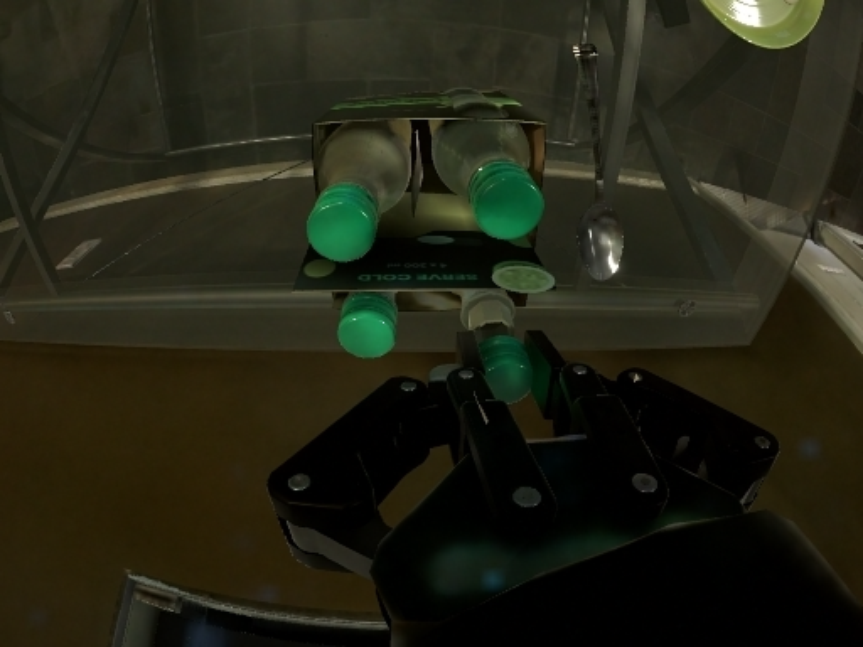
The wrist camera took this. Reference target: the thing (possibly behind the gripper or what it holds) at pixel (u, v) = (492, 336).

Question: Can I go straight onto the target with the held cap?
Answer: No. Swing the held cap's back end 3.4 degrees away from the camera, pivoting on its leading end. Shift the held cap 4.4 mm towards the camera. Then guide it straight on.
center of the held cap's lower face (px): (498, 357)
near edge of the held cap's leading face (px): (493, 335)
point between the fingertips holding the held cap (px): (498, 350)
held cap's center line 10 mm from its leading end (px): (501, 373)
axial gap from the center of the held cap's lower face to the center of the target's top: 9.0 mm
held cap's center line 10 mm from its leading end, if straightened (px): (501, 374)
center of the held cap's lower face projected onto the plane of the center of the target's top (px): (494, 343)
